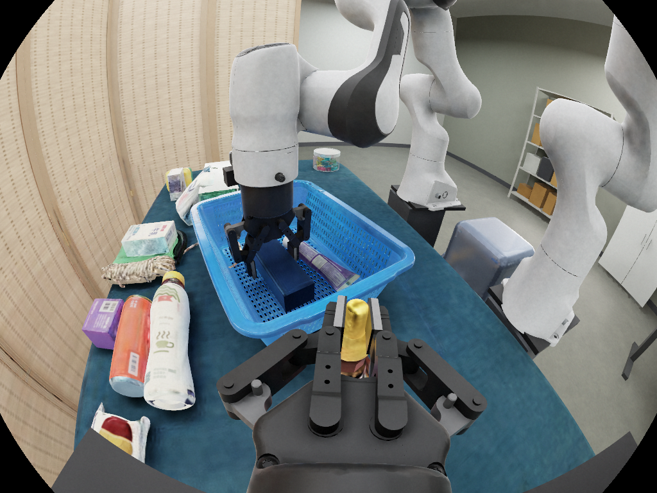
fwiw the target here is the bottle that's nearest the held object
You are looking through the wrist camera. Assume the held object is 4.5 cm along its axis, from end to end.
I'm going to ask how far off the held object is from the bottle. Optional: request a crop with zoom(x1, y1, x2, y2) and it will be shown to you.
zoom(310, 270, 410, 370)
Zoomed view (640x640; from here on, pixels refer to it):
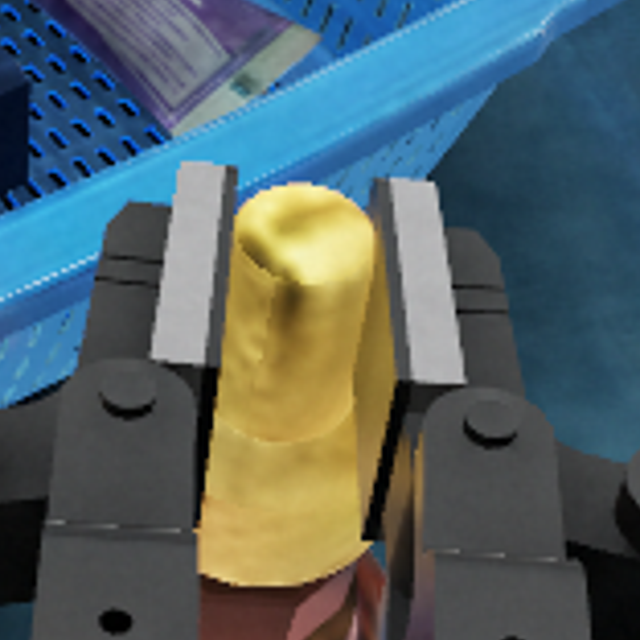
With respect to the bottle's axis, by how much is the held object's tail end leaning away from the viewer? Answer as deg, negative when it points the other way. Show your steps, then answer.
Bottom at (258, 475)
30 mm back along its center line: (288, 323)
If it were straight, that would be at (291, 335)
The difference has a component of 11.9 px away from the viewer
At about 6.88 px/mm, that's 11.9 / 6.88 = 1.7 mm
Its tail end leans asin(1.7 / 30) = 3° that way, so its bottom points toward the viewer
Final answer: +3
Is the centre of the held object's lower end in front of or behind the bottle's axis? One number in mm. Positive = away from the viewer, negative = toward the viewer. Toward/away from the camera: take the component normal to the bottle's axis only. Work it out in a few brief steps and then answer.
Bottom at (258, 475), bottle at (250, 511)
Gap along the axis ≈ 2.3 mm
Pushed straight on, it lands at (256, 485)
Its miss has a component of 26.8 px away from the viewer
Scale that way ≈ 6.55 px/mm
Offset = 26.8 / 6.55 = 4.1 mm
Final answer: +4.1
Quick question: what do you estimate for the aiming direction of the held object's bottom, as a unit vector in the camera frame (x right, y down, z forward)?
[-0.06, 0.84, 0.54]
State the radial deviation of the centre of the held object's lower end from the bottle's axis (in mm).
4.1
